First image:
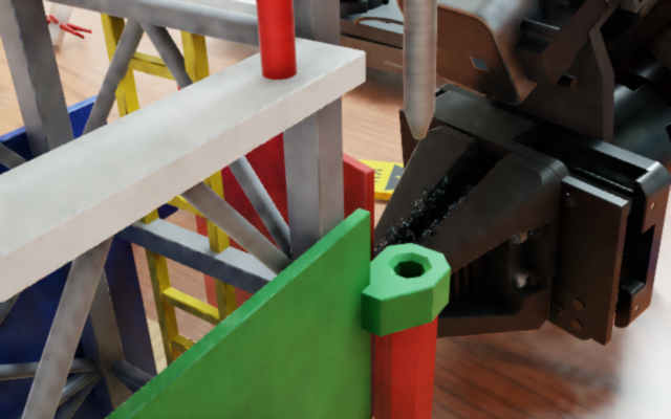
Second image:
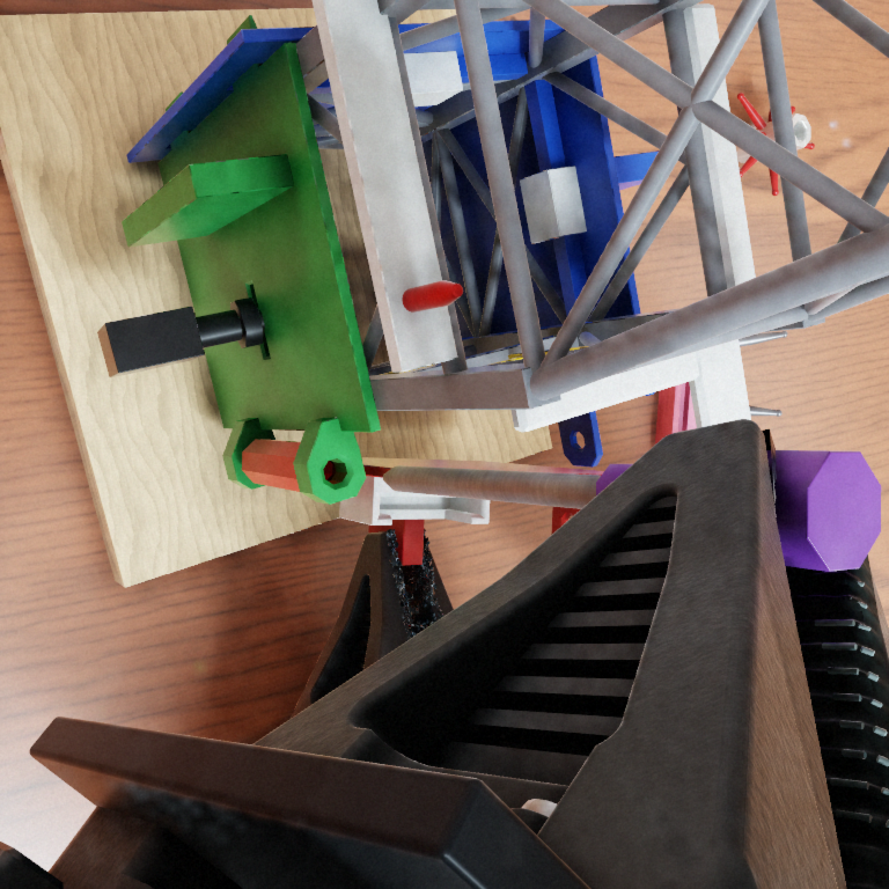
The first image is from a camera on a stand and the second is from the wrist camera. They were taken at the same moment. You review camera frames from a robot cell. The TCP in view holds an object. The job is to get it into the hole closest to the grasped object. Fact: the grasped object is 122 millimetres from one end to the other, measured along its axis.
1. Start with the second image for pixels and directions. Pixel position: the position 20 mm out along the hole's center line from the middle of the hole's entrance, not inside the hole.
(370, 475)
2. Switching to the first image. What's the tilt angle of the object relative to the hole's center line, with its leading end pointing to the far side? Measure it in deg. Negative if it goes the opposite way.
0
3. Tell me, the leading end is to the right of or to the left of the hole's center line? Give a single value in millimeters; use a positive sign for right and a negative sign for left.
1.0
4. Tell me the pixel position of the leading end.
(419, 137)
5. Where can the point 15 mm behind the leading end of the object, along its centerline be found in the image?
(419, 64)
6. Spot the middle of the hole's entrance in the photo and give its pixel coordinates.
(409, 265)
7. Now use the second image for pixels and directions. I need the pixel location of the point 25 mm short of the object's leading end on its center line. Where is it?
(441, 481)
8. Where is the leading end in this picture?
(386, 477)
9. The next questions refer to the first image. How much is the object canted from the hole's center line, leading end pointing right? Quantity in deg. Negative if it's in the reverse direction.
2
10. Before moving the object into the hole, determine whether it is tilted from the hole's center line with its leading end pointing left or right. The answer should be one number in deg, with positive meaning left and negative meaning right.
-2
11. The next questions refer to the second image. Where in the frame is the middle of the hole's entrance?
(337, 471)
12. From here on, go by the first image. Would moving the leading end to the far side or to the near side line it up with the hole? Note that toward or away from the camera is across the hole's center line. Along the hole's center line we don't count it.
Far side
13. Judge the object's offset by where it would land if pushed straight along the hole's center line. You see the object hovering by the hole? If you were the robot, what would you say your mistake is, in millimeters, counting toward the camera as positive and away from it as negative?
+1.2 mm
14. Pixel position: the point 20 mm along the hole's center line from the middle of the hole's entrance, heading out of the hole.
(412, 186)
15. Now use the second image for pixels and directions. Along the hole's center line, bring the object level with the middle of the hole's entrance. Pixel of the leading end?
(331, 470)
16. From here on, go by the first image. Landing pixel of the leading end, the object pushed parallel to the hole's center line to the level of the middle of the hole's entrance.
(414, 268)
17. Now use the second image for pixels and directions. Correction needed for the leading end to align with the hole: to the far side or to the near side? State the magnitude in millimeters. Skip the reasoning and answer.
1.6 mm to the far side
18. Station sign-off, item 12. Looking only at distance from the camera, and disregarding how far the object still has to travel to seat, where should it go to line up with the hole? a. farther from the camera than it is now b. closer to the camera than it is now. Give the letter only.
a
